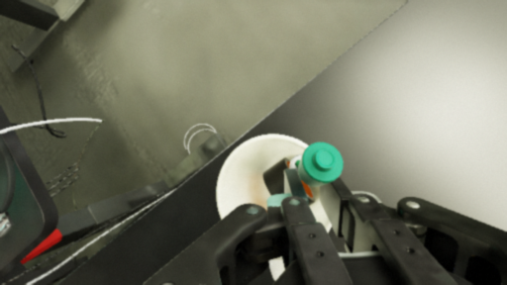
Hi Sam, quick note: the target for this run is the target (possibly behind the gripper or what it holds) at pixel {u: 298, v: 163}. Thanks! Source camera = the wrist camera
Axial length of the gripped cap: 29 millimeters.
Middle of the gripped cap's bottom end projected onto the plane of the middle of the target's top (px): [316, 169]
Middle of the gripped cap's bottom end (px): [313, 171]
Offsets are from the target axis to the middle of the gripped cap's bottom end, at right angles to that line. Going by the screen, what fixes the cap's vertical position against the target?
Bring it higher
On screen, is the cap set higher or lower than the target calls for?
lower
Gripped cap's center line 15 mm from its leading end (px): [318, 164]
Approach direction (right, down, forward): [0.29, 0.02, 0.96]
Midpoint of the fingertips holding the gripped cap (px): [308, 184]
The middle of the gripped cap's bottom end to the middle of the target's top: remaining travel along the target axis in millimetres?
Unclear from nearly end-on: roughly 13 to 32 mm. A look from the side would help.
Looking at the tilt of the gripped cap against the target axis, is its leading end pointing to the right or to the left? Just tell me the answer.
Left
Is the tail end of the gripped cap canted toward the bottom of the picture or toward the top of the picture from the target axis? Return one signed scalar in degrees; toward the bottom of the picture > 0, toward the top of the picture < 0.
-18
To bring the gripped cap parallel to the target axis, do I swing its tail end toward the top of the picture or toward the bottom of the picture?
Down
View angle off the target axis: 9°
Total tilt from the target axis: 24°
